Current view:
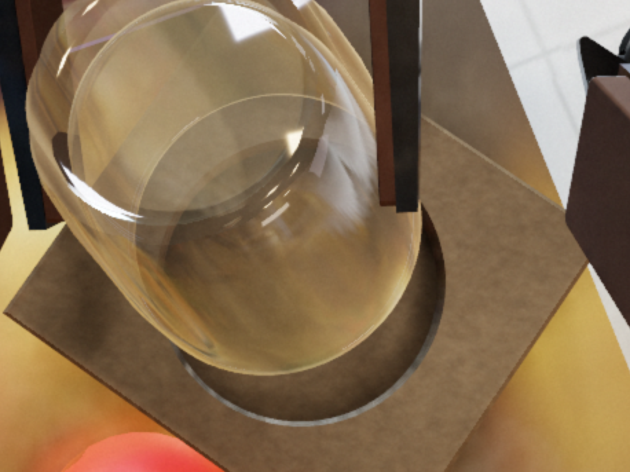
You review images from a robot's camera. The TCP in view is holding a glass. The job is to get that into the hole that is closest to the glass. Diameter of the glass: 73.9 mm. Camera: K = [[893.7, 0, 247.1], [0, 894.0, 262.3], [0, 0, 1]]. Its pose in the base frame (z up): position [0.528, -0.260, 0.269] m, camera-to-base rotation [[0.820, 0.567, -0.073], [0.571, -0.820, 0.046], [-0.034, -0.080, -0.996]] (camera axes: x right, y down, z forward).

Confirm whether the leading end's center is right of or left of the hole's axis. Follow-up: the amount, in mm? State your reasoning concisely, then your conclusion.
Leading end at (269, 226), hole at (300, 280)
Gap along the axis ≈ 12.6 mm
Pushed straight in, it lands at (270, 232)
Its miss has a component of 29.8 px left
Scale that way ≈ 3.83 px/mm
Offset = 29.8 / 3.83 = 7.8 mm
=> Left, 7.8 mm

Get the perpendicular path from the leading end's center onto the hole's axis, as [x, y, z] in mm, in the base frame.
[13.5, -5.8, 0.0]

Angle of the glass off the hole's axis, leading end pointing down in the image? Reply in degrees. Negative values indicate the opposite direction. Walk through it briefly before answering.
Leading end at (269, 226)
50 mm back along its center line: (219, 153)
If it were straight, that would be at (267, 195)
The difference has a component of 44.0 px up in the image
At about 5.11 px/mm, that's 44.0 / 5.11 = 8.6 mm
Its back end leans asin(8.6 / 50) = 10° that way, so its leading end points down in the image
=> 10

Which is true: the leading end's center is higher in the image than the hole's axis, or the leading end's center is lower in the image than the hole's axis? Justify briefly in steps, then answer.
Leading end at (269, 226), hole at (300, 280)
Gap along the axis ≈ 12.6 mm
Pushed straight in, it lands at (270, 232)
Its miss has a component of 47.7 px up in the image
Scale that way ≈ 3.82 px/mm
Offset = 47.7 / 3.82 = 12.5 mm
=> Higher

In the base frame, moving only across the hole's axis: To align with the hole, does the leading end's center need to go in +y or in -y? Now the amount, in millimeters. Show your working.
Move right ≈ 7.8 mm, along [0.82, 0.57, 0.00]
Move down in the image ≈ 12.5 mm, along [0.57, -0.82, 0.00]
y: 7.8 × 0.57 + 12.5 × -0.82 = -5.8 mm
=> -y, 5.8 mm

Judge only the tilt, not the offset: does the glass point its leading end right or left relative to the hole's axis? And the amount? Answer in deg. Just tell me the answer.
Right, 11 degrees

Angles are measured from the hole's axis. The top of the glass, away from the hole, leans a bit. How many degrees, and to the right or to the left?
11° to the left
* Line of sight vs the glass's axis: 20 degrees
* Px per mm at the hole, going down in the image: 3.8
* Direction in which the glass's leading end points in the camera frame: [0.22, 0.25, 0.94]
